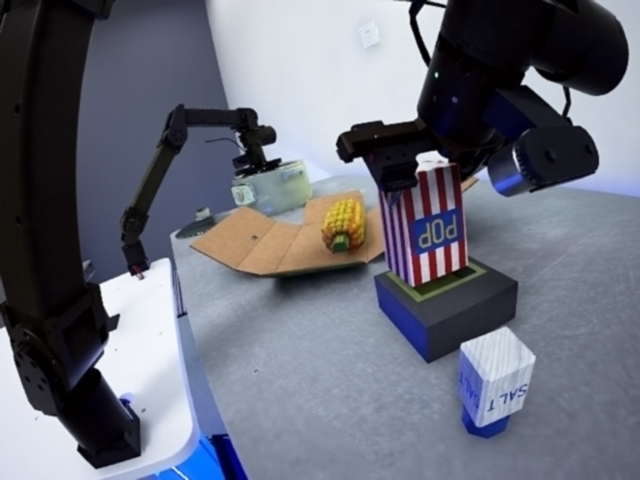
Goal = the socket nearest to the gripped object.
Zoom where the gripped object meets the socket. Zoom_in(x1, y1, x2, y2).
zoom_in(270, 140, 510, 380)
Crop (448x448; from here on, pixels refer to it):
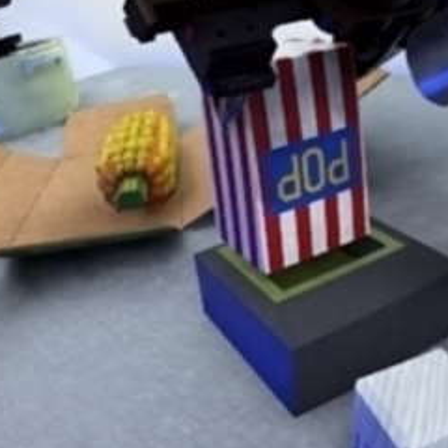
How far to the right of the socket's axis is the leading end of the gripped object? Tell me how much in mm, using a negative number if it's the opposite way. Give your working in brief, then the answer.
Bottom at (292, 235), socket at (308, 248)
Gap along the axis ≈ 9.9 mm
Pushed straight in, it lands at (293, 251)
Its miss has a component of 15.7 px to the left
Scale that way ≈ 1.78 px/mm
Offset = 15.7 / 1.78 = 8.8 mm
=> -8.8
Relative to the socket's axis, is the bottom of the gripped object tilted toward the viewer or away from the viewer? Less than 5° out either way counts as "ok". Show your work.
If it were straight, the gripped object would be seen about 63° from end-on
It's seen about 63° from end-on
Its rear end leans 63 - 63 = 0°
=> ok
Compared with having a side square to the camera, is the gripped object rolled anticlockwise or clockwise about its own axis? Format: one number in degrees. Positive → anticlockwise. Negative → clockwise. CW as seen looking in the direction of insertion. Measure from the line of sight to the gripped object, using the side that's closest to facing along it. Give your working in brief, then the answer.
Across its bottom, its midline runs from (239, 254) to (339, 217)
Square to the camera, that would run from (232, 240) to (351, 229)
So it's rolled about 30° anticlockwise
=> 30
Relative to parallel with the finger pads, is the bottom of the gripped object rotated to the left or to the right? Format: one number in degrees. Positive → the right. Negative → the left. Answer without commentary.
0
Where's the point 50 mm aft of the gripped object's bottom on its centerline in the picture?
(283, 148)
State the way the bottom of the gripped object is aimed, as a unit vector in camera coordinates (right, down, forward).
[0.21, 0.92, 0.32]
